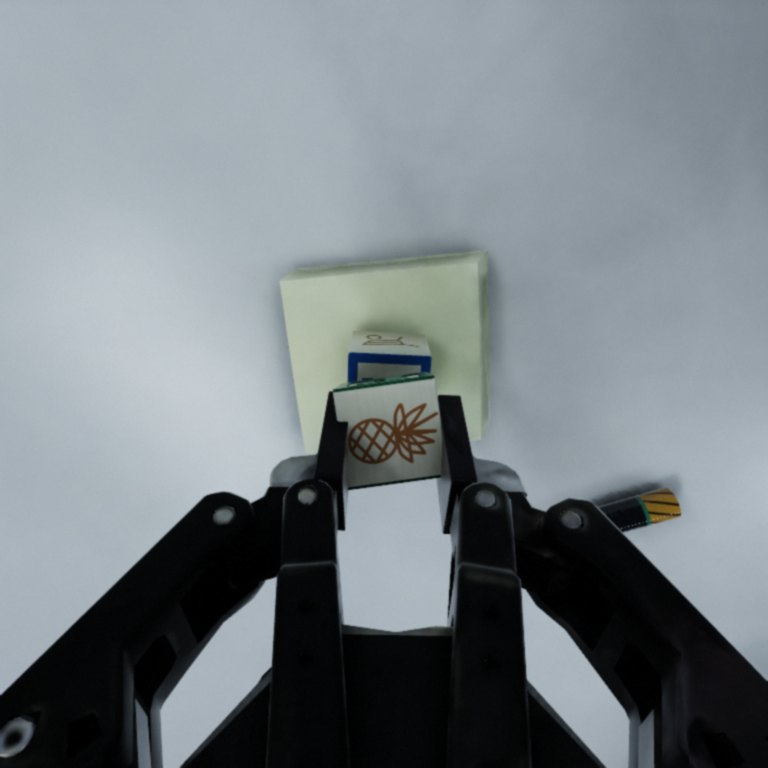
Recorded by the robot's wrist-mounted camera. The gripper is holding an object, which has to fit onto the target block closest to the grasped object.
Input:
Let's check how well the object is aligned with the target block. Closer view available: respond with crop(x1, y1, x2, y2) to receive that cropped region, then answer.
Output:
crop(280, 300, 520, 540)
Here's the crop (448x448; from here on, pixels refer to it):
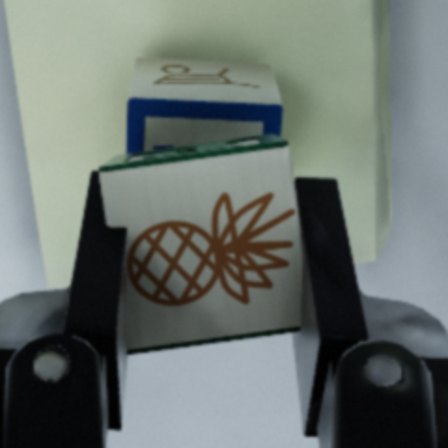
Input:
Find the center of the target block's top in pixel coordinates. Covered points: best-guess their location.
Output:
[201, 174]
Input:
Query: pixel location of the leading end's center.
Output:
[205, 223]
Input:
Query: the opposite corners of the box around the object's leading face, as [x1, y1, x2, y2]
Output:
[114, 133, 294, 311]
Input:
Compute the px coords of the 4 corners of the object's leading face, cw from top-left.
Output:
[114, 155], [273, 133], [294, 290], [137, 311]
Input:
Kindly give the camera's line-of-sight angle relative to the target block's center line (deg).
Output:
23°
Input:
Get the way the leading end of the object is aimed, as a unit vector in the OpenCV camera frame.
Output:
[0.00, -0.06, 1.00]
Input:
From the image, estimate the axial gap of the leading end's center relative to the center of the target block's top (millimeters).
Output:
10.1 mm
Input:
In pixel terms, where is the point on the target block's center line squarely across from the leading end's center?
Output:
[202, 195]
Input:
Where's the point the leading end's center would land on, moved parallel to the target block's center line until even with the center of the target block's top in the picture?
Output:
[204, 200]
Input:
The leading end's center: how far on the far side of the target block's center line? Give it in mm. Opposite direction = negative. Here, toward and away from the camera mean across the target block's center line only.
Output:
+5.6
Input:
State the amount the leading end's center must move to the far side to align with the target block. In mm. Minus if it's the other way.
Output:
-5.6
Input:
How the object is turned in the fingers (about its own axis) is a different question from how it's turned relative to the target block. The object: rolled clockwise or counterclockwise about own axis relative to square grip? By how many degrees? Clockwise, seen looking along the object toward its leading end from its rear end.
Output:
counterclockwise, 9°
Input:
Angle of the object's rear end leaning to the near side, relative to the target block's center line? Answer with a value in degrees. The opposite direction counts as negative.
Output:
+18
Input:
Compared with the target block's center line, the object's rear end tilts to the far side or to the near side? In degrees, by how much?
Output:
near side, 18°
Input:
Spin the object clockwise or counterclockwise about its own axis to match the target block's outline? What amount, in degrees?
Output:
clockwise, 11°
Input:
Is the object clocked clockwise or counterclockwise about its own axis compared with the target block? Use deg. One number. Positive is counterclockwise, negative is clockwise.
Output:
+11
